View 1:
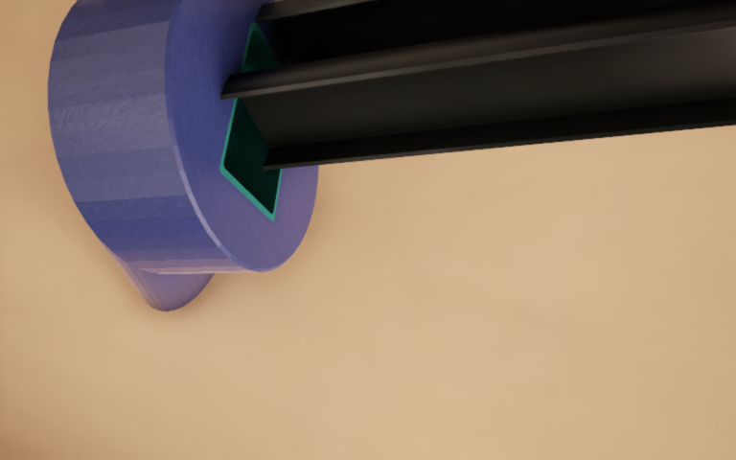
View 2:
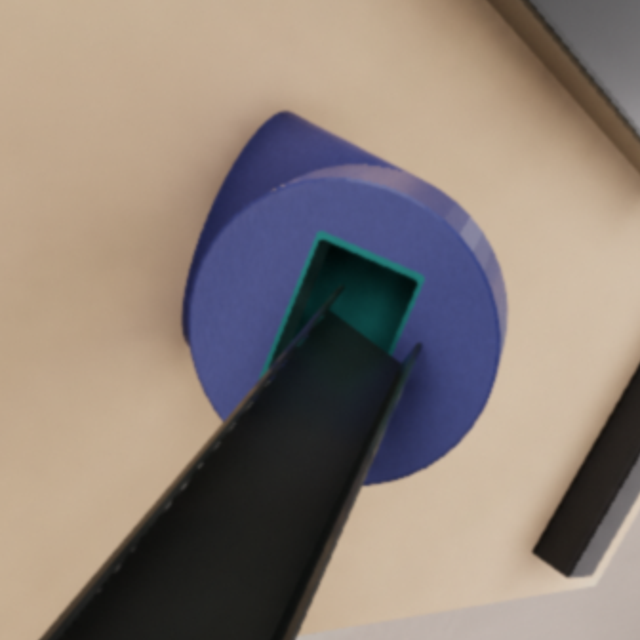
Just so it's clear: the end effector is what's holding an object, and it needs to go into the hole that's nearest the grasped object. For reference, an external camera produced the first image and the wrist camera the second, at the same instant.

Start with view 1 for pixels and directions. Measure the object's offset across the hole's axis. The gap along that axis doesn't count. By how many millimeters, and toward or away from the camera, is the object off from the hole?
3.4 mm away from the camera.

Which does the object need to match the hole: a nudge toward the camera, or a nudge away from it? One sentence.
It needs a nudge toward the camera.

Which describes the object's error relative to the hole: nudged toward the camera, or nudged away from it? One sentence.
It's nudged away from the camera.

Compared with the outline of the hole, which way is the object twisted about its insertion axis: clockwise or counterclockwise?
It's twisted clockwise.

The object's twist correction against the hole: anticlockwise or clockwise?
The twist correction is anticlockwise.

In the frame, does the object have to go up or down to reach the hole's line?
It has to go down in the frame.

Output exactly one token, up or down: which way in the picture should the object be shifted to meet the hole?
down
